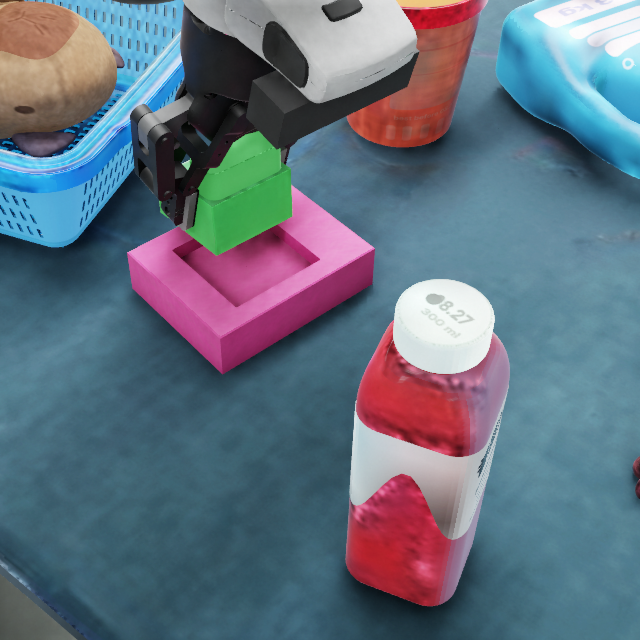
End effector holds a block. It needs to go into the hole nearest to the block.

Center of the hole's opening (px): x=246, y=254
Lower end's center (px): x=226, y=214
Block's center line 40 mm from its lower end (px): x=221, y=162
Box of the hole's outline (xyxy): [171, 206, 320, 307]
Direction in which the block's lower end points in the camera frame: [0.01, 0.74, 0.67]
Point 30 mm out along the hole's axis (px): x=244, y=218
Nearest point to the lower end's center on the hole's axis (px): x=245, y=246
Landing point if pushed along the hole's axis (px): x=226, y=222
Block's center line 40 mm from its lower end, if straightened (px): x=223, y=164
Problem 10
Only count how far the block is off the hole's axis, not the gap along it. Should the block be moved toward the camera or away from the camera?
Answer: toward the camera
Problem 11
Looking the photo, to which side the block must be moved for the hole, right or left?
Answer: Right
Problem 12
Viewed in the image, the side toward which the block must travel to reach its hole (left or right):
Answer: Right
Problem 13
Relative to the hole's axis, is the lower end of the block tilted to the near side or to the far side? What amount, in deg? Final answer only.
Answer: Near side, 3.9°
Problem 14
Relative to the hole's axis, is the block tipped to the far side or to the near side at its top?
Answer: Far side
